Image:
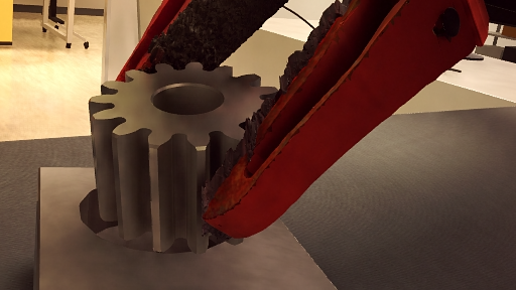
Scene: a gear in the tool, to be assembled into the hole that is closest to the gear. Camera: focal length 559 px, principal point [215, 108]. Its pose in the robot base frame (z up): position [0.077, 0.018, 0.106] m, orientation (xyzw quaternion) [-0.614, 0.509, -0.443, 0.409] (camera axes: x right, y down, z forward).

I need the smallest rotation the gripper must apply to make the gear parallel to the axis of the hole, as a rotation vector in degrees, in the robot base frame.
[5, 11, 0]
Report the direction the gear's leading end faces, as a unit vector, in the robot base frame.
[0.20, -0.09, -0.98]
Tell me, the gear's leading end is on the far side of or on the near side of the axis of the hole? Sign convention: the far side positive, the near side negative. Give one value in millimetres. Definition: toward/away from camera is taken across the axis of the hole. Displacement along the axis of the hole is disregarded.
-17
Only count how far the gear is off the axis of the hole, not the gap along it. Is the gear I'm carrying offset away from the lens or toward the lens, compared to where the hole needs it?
It's offset toward the lens.
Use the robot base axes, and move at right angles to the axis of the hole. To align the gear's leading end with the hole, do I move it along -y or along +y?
+y
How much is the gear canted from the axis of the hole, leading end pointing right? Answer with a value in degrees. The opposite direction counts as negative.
6
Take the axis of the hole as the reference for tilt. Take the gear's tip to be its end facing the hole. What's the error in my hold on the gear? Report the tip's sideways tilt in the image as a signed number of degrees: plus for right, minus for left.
6°
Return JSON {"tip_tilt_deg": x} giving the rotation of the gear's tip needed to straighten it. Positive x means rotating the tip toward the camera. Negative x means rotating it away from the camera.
{"tip_tilt_deg": 11}
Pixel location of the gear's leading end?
[188, 194]
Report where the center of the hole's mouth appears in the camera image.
[160, 210]
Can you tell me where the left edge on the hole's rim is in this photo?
[80, 202]
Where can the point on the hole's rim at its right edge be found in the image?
[239, 219]
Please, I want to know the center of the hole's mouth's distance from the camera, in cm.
15.6 cm
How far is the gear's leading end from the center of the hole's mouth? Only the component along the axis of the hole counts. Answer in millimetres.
14 mm
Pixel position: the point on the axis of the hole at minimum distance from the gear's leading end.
[165, 164]
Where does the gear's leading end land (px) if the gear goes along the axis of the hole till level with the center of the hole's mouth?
[181, 246]
